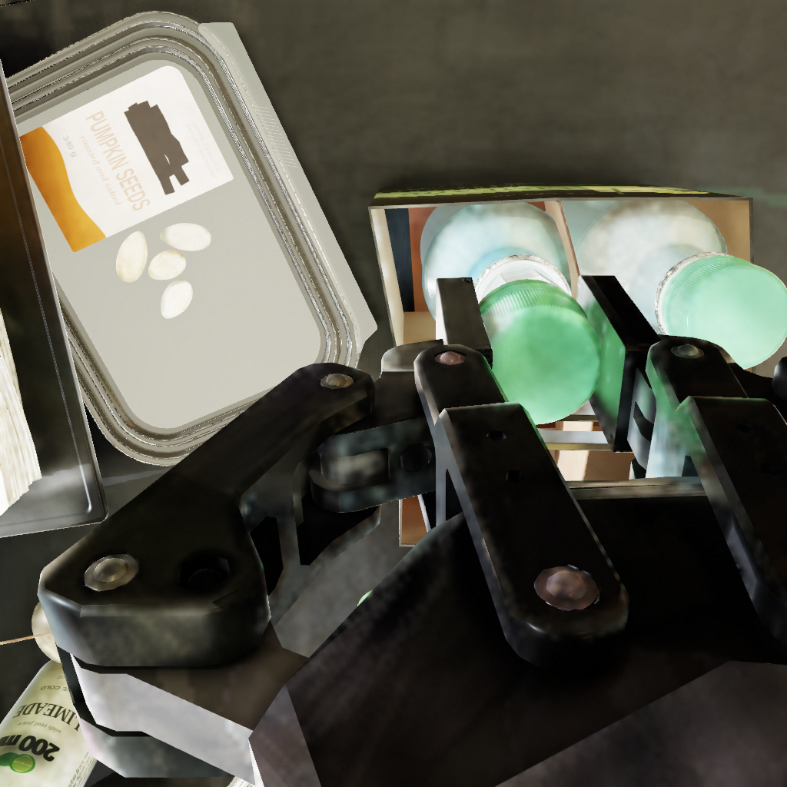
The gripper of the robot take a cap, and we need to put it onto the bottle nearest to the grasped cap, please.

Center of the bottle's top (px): (530, 320)
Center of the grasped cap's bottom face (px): (524, 334)
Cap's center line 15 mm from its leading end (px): (536, 361)
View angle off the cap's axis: 23°
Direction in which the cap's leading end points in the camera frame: [-0.01, -0.42, 0.91]
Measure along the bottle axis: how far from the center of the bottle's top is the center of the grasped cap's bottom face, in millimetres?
Unclear when looking along the axis: about 3 to 23 mm. A look from the side would settle it.
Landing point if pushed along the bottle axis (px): (513, 318)
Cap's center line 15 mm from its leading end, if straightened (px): (534, 351)
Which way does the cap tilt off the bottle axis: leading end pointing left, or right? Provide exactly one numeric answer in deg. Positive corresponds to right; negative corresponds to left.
-2
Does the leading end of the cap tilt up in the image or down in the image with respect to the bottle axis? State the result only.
Up
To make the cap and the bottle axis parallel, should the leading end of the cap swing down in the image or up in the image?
Down
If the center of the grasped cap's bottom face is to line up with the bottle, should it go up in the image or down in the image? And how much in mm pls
0 mm
